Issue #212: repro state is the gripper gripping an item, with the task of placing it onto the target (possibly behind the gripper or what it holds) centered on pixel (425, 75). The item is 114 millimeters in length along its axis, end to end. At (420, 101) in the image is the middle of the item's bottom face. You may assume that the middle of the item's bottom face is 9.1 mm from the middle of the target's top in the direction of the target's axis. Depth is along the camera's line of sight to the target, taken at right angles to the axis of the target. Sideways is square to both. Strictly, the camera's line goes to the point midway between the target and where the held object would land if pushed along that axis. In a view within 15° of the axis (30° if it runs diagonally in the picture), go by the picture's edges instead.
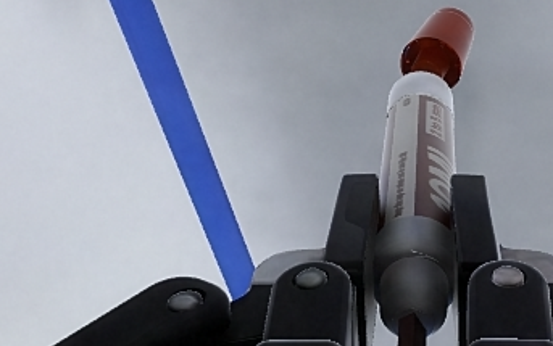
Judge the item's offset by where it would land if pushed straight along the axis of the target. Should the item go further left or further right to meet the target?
left
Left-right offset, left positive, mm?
-2.2 mm
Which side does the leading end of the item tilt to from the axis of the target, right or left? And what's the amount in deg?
Left, 9.2 degrees
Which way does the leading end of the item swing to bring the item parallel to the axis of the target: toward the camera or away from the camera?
Toward
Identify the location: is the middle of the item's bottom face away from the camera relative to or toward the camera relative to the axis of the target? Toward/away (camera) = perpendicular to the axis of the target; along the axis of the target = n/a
Away
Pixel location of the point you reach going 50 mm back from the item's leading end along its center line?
(417, 182)
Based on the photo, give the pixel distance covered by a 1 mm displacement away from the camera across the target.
2.9
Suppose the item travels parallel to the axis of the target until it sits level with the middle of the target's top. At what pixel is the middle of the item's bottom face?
(429, 84)
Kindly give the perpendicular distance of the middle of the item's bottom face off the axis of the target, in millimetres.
3.1 mm
